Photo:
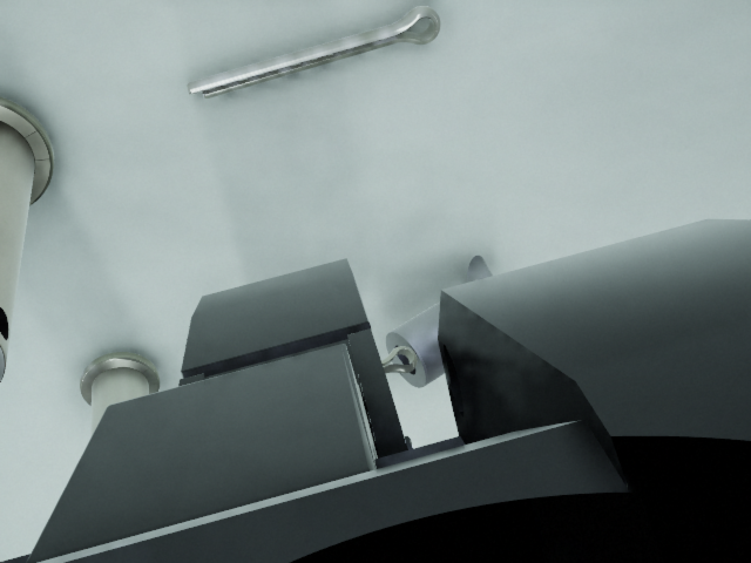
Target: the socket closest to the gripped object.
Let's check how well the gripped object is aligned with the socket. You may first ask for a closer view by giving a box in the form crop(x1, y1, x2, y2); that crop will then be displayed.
crop(350, 280, 470, 400)
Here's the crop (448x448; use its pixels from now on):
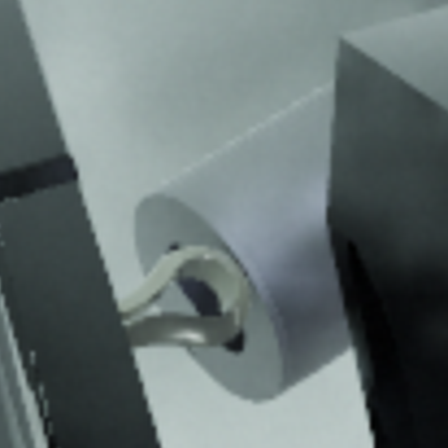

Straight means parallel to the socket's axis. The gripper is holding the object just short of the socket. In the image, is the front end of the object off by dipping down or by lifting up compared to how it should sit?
down

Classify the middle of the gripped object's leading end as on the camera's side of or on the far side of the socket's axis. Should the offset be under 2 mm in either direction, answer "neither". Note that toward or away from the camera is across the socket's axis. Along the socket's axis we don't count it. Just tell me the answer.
Camera's side

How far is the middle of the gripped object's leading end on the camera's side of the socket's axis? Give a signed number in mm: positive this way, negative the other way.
6.6

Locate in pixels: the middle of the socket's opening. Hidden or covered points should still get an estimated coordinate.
[206, 298]

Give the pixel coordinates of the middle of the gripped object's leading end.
[243, 280]

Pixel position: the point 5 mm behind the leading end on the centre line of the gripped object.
[173, 306]

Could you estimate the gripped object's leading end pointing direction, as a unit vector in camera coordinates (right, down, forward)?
[0.87, -0.28, 0.39]

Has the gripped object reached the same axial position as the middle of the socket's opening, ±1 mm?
Yes

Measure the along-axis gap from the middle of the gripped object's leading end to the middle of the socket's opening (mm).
0.1 mm

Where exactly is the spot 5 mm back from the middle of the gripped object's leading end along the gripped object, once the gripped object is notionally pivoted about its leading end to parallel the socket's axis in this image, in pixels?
[180, 320]

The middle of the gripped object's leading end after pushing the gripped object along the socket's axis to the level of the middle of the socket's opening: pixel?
[245, 279]
